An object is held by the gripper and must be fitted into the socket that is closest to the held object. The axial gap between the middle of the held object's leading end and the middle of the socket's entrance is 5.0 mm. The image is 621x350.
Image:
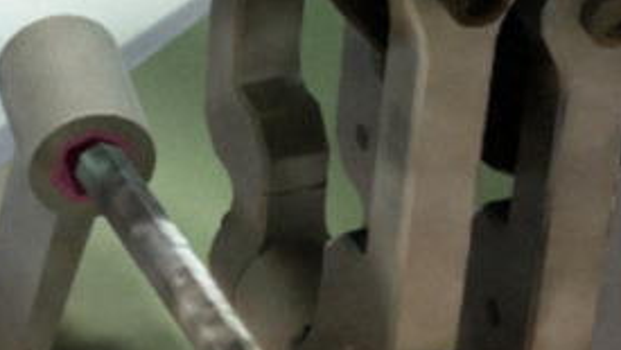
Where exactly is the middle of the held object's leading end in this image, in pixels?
[99, 163]
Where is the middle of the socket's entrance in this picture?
[92, 166]
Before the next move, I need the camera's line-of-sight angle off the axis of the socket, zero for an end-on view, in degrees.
39
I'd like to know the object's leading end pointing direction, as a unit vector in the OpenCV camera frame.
[-0.32, -0.62, 0.72]
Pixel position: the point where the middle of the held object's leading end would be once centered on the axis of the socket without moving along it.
[101, 190]
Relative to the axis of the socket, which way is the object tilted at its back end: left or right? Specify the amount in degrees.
8° right
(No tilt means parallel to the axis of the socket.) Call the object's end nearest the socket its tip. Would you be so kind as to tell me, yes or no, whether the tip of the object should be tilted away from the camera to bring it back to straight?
Yes
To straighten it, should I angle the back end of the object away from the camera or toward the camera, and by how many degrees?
Toward the camera, 3 degrees
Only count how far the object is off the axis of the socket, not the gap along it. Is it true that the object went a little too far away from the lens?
No
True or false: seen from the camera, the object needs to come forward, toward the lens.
False
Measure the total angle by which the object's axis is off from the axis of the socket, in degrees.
8
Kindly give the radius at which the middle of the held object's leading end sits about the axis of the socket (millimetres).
4
